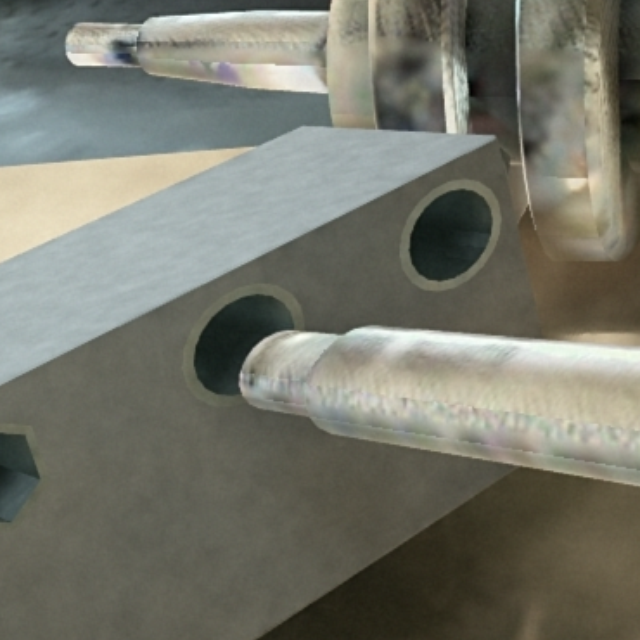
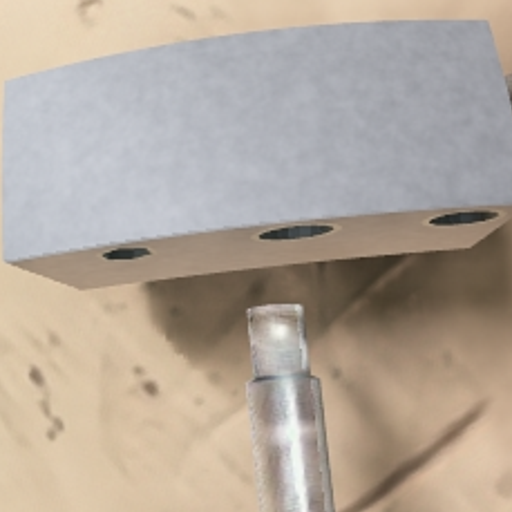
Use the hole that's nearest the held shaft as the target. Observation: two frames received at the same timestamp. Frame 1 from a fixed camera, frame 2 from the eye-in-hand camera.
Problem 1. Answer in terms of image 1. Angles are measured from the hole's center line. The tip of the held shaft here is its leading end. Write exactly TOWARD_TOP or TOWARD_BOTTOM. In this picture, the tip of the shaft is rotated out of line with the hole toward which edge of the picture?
TOWARD_BOTTOM
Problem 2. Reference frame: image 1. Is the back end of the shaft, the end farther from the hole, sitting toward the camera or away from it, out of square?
Toward the camera
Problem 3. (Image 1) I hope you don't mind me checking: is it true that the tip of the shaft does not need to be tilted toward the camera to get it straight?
No
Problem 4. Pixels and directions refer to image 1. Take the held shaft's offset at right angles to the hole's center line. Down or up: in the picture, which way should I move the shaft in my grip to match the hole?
up
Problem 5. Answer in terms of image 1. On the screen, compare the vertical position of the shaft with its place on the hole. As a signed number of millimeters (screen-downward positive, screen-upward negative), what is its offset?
+2 mm
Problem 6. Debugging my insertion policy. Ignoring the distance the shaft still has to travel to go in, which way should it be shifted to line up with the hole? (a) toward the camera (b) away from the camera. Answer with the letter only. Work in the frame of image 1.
b
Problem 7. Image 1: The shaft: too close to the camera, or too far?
Too close
